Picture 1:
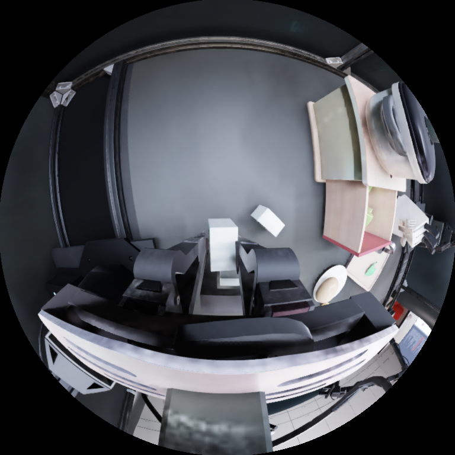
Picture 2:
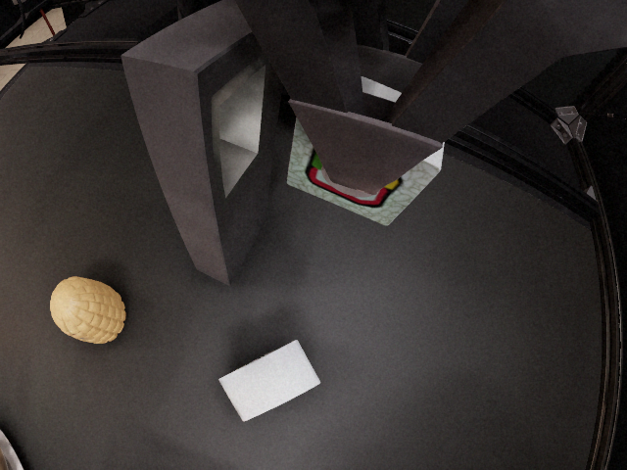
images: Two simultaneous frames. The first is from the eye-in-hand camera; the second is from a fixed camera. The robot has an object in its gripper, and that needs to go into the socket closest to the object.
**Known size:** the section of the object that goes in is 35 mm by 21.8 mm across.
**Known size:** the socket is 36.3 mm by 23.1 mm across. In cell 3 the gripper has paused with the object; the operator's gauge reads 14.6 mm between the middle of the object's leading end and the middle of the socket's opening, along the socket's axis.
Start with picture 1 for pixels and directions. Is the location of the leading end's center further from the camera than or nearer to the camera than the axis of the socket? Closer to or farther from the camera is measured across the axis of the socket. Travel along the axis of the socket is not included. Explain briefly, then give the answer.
Picture 1: leading end at (221, 261), socket at (232, 274)
Picture 2: leading end at (304, 127), socket at (242, 135)
Let g be the gap along the axis, d the offset away from picture 1's camera, and s the offset to the right in picture 1
s ≈ -10.4 mm
In picture 1 it looks 10.9 mm out along the axis: 0.85 g + 0.52 d + 0.02 s = 10.9
In picture 2 it looks -9.1 mm across the axis (down is positive): 0.71 d + 0.7 s = -9.1
Solving: g = 14.6 mm, d = -2.6 mm
Final answer: Nearer
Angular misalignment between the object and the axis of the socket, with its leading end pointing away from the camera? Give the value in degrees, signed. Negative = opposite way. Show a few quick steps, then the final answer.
If it were straight, the object would be seen about 63° from end-on
It's seen about 63° from end-on
Its rear end leans 63 - 63 = 0°
Final answer: 0
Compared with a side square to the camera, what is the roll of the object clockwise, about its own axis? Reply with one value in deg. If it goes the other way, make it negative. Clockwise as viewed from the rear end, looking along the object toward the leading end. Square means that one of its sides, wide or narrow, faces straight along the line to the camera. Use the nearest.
-7
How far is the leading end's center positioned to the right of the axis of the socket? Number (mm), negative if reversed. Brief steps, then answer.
Leading end at (221, 261), socket at (232, 274)
Gap along the axis ≈ 14.6 mm
Pushed straight in, it lands at (220, 275)
Its miss has a component of 11.1 px to the left
Scale that way ≈ 1.06 px/mm
Offset = 11.1 / 1.06 = 10.5 mm
Final answer: -10.5
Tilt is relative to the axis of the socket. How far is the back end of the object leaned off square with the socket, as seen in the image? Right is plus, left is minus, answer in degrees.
-2°
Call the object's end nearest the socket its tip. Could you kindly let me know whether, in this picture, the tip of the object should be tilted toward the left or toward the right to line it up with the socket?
The tip should be tilted toward the left.
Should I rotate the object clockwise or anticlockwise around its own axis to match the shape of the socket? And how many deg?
Clockwise, 7°
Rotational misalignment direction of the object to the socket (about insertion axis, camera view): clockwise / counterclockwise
counterclockwise
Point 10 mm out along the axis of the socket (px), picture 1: (232, 265)
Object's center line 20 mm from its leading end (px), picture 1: (221, 240)
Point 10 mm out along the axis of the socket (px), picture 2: (273, 147)
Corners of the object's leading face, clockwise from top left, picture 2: (327, 62), (308, 140), (285, 184), (297, 106)
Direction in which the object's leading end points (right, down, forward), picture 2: [-0.92, -0.39, -0.01]
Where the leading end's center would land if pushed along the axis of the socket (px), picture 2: (260, 110)
